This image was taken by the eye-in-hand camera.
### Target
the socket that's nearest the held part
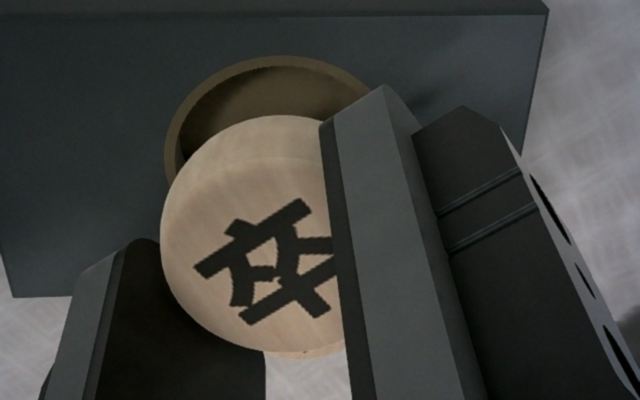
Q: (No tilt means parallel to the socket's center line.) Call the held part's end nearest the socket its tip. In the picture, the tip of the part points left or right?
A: right
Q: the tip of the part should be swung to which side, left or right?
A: left
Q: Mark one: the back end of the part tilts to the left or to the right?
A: left
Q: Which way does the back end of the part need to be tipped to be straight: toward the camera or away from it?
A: The back end needs to be tipped away from the camera.
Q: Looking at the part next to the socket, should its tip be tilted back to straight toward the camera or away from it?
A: Its tip should be tilted back toward the camera.
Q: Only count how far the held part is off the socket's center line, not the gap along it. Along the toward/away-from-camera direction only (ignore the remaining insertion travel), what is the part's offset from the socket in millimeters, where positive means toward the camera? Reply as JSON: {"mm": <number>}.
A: {"mm": 0.9}
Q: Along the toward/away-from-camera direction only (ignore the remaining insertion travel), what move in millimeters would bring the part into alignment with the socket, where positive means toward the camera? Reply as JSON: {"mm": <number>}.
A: {"mm": -0.9}
